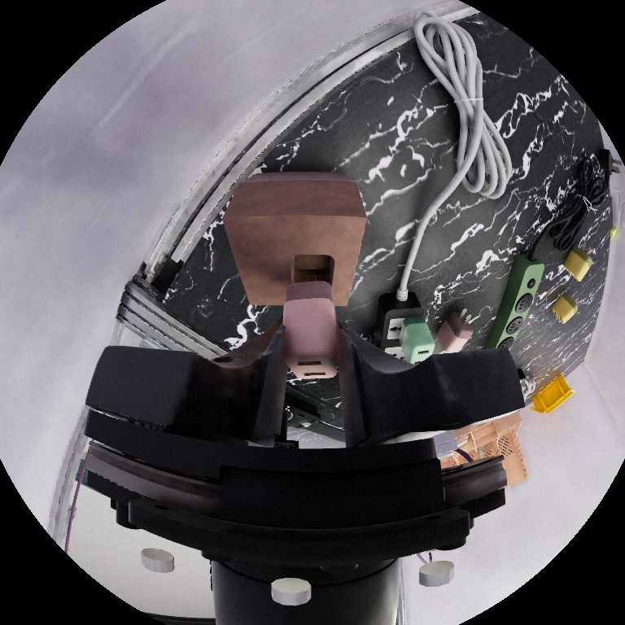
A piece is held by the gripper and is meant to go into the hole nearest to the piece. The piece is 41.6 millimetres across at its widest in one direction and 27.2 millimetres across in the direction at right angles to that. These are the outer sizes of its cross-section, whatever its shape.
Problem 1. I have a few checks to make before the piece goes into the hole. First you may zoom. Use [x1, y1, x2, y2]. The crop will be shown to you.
[240, 240, 400, 400]
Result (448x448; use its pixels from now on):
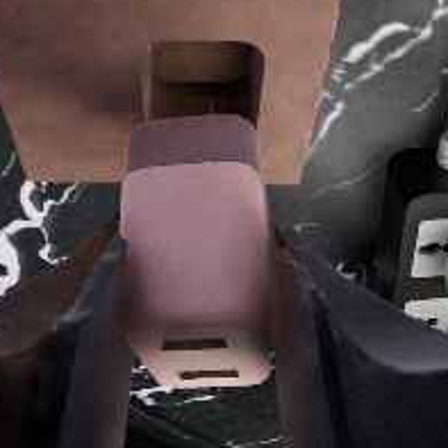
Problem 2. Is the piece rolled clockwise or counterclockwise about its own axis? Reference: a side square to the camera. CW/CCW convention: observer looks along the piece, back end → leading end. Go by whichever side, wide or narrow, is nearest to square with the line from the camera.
Counterclockwise
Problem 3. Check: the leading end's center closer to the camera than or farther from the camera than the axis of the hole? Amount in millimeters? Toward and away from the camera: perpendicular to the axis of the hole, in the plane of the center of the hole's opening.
0.3 mm farther
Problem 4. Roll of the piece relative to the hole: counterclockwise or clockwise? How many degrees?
10 deg counterclockwise
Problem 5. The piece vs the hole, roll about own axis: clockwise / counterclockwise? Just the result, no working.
Counterclockwise
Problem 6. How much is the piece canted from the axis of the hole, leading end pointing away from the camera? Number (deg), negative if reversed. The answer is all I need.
0
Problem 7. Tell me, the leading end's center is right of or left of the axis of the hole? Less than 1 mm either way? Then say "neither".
neither
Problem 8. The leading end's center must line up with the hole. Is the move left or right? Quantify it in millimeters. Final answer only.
0.5 mm left
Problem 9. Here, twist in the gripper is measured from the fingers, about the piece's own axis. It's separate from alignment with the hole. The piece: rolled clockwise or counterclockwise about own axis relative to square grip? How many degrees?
8 deg counterclockwise
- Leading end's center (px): x=203, y=114
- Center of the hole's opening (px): x=201, y=103
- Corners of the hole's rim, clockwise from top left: x=138, y=40, x=267, y=41, x=253, y=156, x=147, y=155
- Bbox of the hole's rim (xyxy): [138, 40, 267, 156]
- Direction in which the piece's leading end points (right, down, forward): [0.01, -0.84, 0.54]
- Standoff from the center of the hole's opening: 3.2 mm
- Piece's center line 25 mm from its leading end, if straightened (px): x=203, y=203
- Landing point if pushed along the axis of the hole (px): x=203, y=104
